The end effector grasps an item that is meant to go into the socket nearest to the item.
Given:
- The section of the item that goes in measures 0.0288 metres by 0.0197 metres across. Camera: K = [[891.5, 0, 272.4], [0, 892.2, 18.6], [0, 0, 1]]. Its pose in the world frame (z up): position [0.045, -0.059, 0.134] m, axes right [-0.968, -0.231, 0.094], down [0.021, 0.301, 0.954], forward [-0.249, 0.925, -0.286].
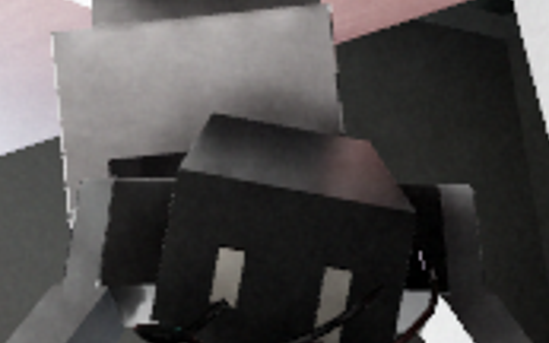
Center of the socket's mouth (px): (204,215)
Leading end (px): (281,178)
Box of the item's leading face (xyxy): [200, 112, 367, 241]
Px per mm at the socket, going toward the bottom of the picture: 5.4
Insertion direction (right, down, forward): [0.01, 0.00, 1.00]
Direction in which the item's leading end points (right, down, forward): [0.01, -0.02, 1.00]
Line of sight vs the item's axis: 11°
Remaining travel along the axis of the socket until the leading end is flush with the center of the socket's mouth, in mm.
Hard to tell when looking along the axis: roughly 0 to 16 mm. A side view would settle it.
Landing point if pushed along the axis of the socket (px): (281,174)
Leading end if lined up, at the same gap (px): (201,221)
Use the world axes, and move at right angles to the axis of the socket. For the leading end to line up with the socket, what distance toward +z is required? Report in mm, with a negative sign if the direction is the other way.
6.0
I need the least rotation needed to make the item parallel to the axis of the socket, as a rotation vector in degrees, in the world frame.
[1, 0, 0]
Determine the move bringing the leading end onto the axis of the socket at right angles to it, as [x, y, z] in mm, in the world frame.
[14.0, 5.7, 6.0]
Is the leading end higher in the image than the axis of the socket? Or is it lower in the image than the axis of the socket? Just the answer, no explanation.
Higher
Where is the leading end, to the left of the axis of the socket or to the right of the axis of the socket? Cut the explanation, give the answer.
Right
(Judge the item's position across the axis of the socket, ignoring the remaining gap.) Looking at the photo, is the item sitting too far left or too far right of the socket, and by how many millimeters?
Too far right, 14.3 mm
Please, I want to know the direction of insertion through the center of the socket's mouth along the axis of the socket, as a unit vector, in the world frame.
[-0.26, 0.92, -0.28]
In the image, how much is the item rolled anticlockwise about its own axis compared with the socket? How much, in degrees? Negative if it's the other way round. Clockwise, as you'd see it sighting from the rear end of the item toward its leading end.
-16
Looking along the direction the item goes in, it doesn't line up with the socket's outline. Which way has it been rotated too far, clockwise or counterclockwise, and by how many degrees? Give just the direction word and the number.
clockwise 16
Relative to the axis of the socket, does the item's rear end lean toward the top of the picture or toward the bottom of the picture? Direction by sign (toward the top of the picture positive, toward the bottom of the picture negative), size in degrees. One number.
-1
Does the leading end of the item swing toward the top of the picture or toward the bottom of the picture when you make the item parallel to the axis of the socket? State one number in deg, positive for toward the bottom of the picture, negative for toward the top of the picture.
1
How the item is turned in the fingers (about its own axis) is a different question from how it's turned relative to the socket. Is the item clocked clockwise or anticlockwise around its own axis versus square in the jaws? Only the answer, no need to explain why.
Clockwise
